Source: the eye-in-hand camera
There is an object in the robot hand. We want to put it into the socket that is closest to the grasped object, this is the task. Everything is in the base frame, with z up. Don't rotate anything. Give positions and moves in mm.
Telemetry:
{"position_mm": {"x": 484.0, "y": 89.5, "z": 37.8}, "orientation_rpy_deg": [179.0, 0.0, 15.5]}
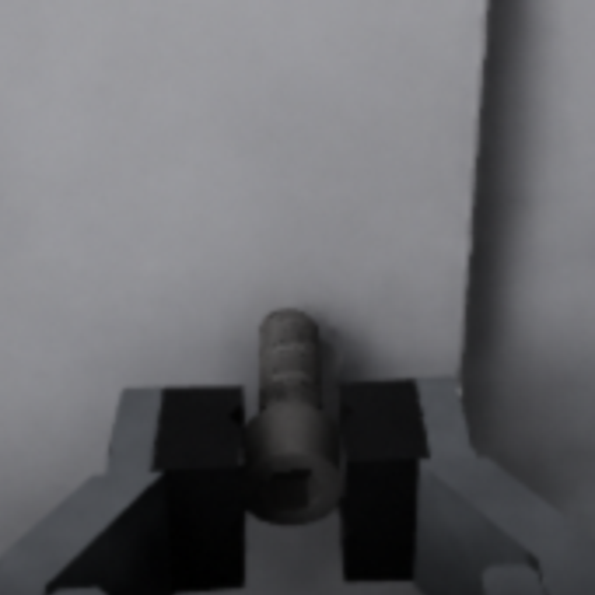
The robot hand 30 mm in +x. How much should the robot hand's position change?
{"x": 30.0, "y": 0.0, "z": 0.0}
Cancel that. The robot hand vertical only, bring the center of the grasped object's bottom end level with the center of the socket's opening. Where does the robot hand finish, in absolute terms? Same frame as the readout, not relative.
{"x": 484.0, "y": 89.5, "z": 36.0}
